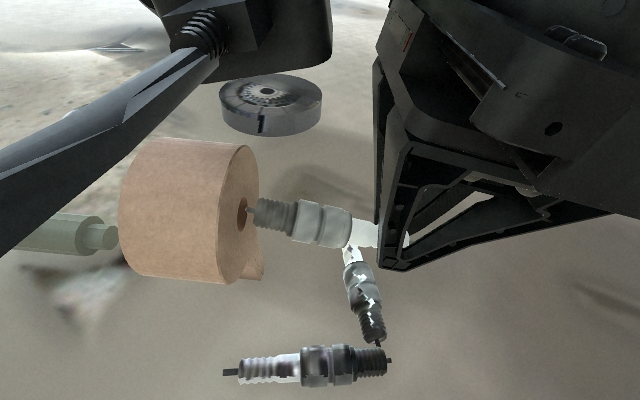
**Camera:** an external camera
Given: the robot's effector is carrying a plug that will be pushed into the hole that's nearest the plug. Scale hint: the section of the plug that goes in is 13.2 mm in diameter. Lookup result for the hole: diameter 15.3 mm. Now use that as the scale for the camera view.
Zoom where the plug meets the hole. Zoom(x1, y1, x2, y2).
zoom(200, 130, 360, 290)
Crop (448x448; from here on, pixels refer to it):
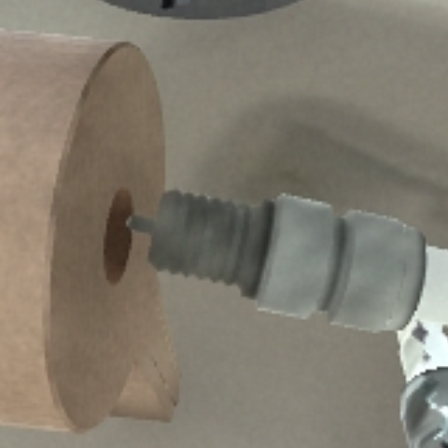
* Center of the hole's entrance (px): [119, 235]
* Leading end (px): [127, 221]
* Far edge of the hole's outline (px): [132, 236]
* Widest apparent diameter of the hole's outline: 100 px
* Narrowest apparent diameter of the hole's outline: 27 px
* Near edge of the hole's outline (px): [105, 234]
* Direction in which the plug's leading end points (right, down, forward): [-0.96, -0.21, -0.18]
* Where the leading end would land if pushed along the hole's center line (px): [119, 220]

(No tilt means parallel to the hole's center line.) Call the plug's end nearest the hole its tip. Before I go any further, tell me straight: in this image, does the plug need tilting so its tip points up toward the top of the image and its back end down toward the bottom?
No

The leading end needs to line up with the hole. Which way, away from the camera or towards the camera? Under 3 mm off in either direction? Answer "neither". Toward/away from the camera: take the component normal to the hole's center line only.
neither

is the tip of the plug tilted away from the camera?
no

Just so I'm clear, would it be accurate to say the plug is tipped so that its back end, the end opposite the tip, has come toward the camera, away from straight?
No
